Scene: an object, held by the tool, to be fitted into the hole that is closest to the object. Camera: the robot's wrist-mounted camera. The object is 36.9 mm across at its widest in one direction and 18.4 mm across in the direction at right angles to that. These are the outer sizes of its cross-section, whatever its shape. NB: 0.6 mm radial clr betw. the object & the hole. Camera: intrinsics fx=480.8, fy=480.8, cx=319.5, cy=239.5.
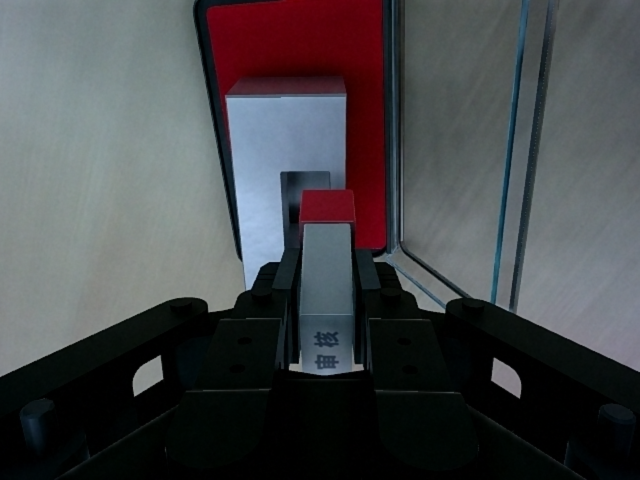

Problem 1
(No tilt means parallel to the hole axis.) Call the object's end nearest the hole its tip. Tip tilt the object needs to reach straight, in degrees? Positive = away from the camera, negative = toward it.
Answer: +6°
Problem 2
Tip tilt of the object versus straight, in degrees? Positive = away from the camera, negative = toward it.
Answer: -6°
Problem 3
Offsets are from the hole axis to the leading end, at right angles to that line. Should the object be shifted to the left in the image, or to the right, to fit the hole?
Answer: It should be shifted to the left.
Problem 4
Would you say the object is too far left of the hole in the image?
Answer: No
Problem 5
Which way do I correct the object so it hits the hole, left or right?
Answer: left
